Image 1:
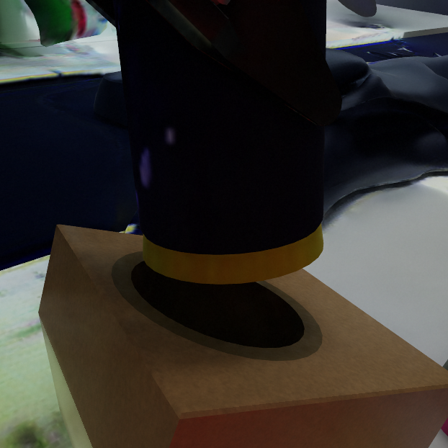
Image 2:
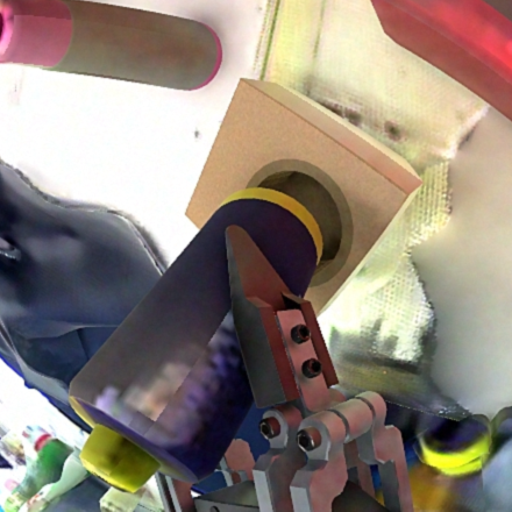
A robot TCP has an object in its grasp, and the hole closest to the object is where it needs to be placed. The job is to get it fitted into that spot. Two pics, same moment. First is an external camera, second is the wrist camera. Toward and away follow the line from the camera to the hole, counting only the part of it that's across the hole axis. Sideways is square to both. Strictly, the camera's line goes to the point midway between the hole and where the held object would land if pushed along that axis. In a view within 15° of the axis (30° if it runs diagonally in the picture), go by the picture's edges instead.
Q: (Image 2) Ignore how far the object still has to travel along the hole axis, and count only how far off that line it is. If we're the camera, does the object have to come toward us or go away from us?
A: toward us
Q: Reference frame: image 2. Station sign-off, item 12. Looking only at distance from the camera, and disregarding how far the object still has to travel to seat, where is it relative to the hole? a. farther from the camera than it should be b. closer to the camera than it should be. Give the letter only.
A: a
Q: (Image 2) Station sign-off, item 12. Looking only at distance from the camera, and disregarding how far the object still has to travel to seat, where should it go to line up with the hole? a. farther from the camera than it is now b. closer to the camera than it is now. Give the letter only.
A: b
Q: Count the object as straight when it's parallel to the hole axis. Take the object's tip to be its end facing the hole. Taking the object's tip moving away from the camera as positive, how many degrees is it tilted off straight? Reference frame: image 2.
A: 5°
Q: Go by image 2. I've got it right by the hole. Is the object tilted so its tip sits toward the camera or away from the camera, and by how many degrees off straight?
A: Tip away from the camera, 5°
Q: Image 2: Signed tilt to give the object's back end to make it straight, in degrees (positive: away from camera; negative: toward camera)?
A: +5°
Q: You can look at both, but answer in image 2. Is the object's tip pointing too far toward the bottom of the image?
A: No
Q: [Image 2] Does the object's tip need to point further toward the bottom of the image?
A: Yes
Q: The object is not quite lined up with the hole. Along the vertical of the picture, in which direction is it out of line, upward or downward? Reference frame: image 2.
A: Downward
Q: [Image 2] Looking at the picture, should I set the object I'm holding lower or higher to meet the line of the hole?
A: higher
